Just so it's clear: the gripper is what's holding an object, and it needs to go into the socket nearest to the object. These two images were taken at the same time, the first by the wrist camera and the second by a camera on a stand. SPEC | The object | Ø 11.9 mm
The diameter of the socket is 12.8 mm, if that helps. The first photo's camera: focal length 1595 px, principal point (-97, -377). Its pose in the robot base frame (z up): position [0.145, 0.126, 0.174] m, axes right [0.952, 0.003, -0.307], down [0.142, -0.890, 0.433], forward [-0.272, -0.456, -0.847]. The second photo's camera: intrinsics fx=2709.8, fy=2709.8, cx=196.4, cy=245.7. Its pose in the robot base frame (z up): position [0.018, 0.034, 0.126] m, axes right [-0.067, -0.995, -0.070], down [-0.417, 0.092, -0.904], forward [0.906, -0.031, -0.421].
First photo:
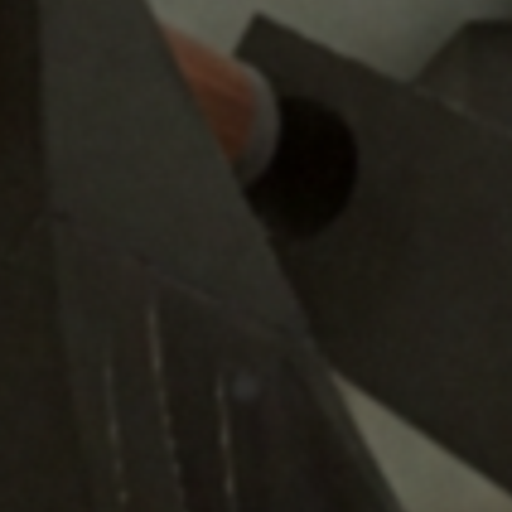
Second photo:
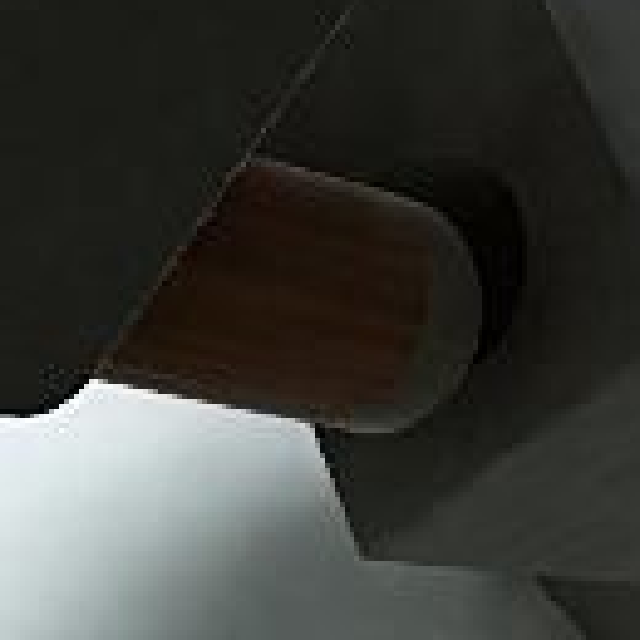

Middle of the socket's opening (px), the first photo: (292, 166)
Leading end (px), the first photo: (231, 133)
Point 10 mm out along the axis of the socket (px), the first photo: (232, 131)
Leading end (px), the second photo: (406, 321)
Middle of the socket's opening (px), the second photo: (430, 266)
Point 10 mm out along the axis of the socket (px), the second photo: (302, 240)
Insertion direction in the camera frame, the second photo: [0.70, 0.14, 0.70]
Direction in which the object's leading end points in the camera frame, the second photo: [0.67, 0.17, 0.72]
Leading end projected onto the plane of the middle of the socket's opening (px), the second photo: (459, 331)
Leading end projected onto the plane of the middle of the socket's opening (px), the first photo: (256, 148)

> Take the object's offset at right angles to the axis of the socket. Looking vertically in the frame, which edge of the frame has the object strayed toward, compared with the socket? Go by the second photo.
The bottom edge

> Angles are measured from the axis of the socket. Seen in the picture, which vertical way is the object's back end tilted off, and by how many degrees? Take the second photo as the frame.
Up, 2°

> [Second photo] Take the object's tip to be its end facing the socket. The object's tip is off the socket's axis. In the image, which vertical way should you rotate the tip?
Up

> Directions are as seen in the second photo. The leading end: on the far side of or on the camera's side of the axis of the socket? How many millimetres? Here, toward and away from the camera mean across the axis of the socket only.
Camera's side, 2.8 mm
